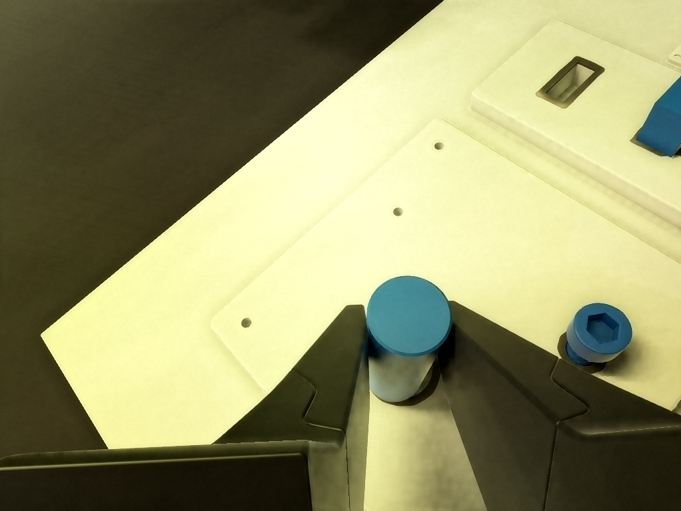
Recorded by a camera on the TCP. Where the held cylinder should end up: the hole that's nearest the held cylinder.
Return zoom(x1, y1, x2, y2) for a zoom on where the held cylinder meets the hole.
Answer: zoom(270, 270, 460, 460)
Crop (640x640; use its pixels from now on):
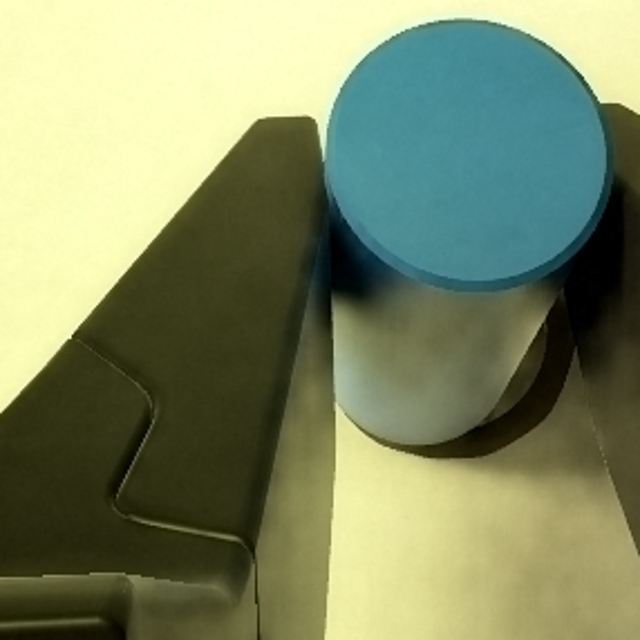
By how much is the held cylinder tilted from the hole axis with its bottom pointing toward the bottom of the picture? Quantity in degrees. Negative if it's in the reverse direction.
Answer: -1
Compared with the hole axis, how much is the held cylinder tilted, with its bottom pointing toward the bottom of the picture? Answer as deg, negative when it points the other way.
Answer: -1
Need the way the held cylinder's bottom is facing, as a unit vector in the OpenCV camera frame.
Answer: [0.03, 0.44, 0.90]
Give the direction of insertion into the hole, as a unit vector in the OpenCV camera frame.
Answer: [0.18, 0.46, 0.87]
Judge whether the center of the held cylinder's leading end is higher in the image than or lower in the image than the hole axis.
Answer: lower
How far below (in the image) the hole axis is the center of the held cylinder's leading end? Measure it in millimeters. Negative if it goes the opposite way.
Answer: +2.2
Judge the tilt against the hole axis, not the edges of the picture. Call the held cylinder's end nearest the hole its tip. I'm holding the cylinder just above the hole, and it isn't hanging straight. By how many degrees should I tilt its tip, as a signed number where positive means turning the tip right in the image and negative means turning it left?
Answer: 8°
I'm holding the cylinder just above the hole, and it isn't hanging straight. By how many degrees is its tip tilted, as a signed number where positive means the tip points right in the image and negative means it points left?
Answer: -8°
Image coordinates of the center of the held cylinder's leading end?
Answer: (413, 345)
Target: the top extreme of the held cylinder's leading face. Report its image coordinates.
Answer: (409, 250)
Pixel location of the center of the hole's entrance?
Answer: (444, 327)
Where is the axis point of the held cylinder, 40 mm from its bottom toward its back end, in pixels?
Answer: (455, 197)
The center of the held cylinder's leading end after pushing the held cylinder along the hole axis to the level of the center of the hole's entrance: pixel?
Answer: (416, 355)
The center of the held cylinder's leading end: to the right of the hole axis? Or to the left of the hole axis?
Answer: left
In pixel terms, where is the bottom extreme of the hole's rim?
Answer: (450, 432)
